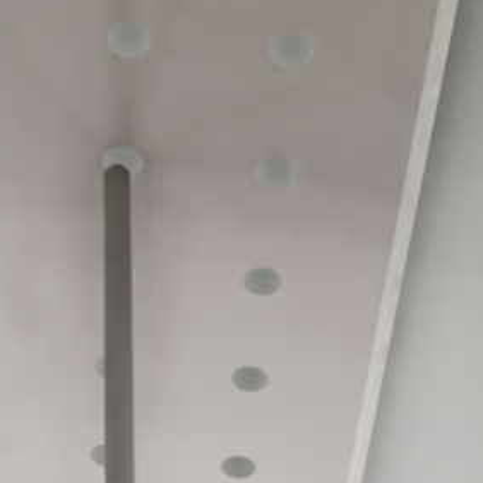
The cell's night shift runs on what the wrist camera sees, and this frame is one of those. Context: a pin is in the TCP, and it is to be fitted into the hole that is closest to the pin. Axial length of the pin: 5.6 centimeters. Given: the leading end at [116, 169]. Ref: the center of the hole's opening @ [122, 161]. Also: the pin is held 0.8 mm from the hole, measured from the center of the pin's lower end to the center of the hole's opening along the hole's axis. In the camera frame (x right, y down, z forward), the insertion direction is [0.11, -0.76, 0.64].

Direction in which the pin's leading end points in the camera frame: [0.01, -0.77, 0.64]
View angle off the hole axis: 41.5°
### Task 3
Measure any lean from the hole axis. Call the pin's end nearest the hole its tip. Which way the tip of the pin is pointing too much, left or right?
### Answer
It points too much to the left.
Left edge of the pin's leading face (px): [103, 168]
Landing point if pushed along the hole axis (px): [117, 160]
